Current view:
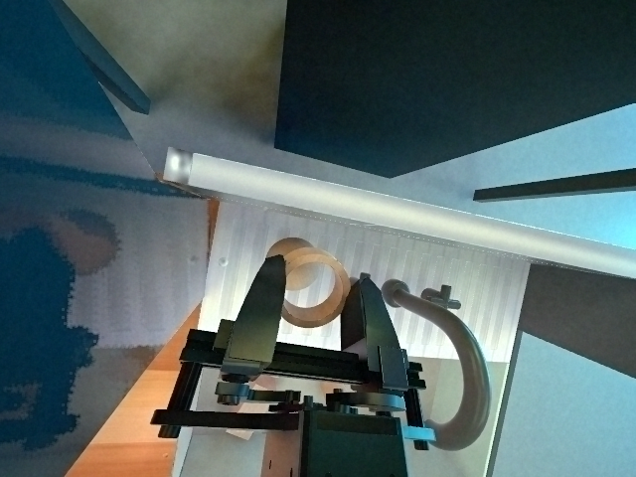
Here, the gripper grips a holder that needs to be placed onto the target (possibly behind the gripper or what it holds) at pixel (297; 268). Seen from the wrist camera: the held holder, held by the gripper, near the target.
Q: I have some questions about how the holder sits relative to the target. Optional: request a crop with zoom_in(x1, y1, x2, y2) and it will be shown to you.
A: zoom_in(230, 210, 360, 340)
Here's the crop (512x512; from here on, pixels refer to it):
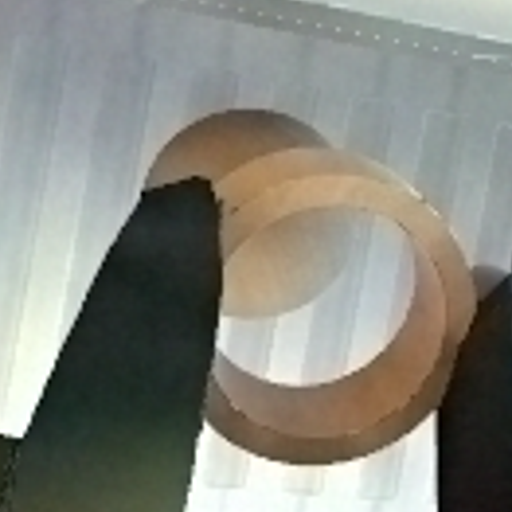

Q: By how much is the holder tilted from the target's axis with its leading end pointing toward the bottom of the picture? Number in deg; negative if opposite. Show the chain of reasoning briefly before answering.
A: Leading end at (308, 282)
10 mm back along its center line: (320, 308)
If it were straight, that would be at (323, 300)
The difference has a component of 8.5 px toward the bottom of the picture
At about 7.19 px/mm, that's 8.5 / 7.19 = 1.2 mm
Its rear end leans asin(1.2 / 10) = 7° that way, so its leading end points toward the top of the picture
Final answer: -7

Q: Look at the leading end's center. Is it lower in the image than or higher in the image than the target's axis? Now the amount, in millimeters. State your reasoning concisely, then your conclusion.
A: Leading end at (308, 282), target at (266, 230)
Gap along the axis ≈ 28.1 mm
Pushed straight on, it lands at (276, 244)
Its miss has a component of 14.6 px toward the bottom of the picture
Scale that way ≈ 5.68 px/mm
Offset = 14.6 / 5.68 = 2.6 mm
Final answer: lower, 2.6 mm

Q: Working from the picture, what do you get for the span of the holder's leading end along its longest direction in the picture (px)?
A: 281 px

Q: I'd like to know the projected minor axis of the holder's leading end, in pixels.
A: 258 px

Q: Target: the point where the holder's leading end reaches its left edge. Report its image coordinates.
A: (166, 289)

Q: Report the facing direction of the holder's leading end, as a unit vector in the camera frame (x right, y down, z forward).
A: [-0.20, -0.19, 0.96]
